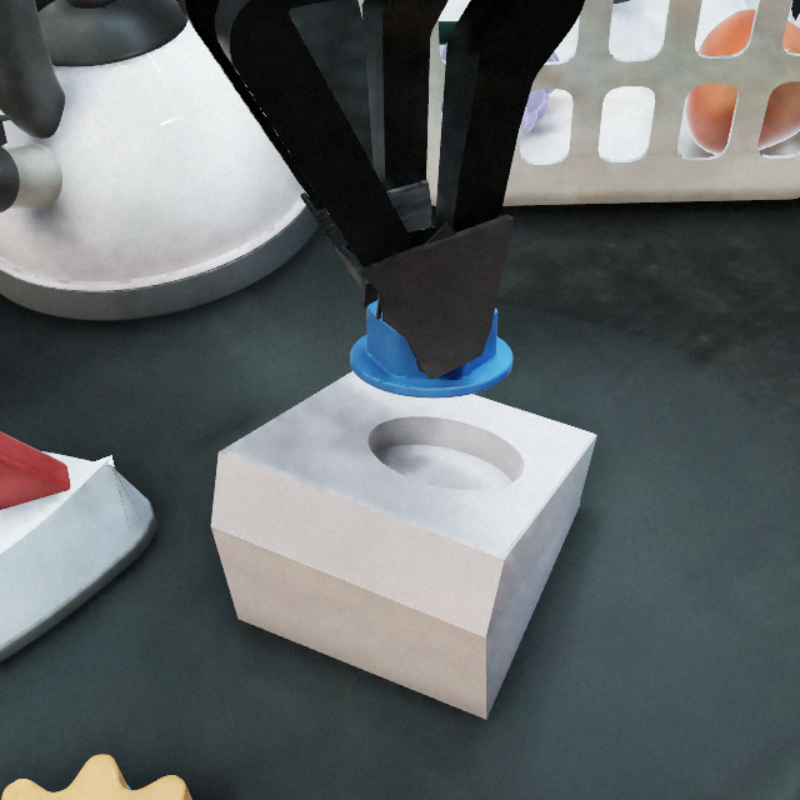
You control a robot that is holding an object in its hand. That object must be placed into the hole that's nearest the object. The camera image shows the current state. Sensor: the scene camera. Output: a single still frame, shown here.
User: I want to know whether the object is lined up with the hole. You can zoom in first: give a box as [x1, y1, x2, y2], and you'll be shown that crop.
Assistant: [180, 220, 620, 660]
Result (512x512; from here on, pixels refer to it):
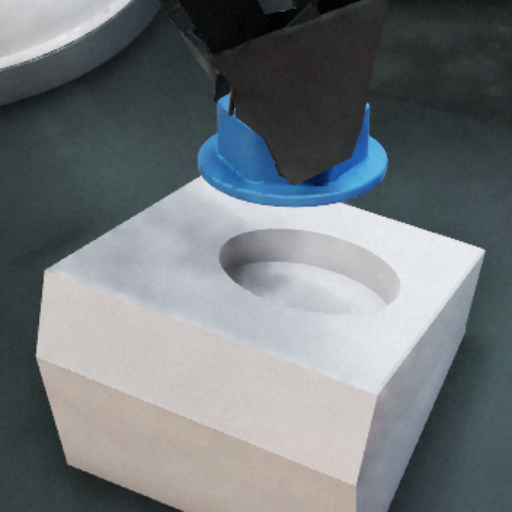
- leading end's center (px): (292, 165)
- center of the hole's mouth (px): (310, 268)
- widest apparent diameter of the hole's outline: 185 px
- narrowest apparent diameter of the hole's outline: 79 px
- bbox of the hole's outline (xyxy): [219, 228, 401, 314]
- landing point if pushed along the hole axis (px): (272, 270)
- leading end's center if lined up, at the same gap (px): (330, 165)
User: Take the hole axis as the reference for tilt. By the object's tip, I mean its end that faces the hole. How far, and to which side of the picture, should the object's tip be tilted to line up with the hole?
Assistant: 9° to the left
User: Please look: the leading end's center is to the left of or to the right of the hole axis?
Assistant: left
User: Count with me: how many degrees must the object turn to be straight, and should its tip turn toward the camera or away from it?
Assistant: 5 degrees, toward the camera.
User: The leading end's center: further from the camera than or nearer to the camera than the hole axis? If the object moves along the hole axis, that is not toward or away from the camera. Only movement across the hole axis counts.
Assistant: nearer
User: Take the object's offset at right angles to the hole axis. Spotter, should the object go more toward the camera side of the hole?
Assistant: No
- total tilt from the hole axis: 10 degrees
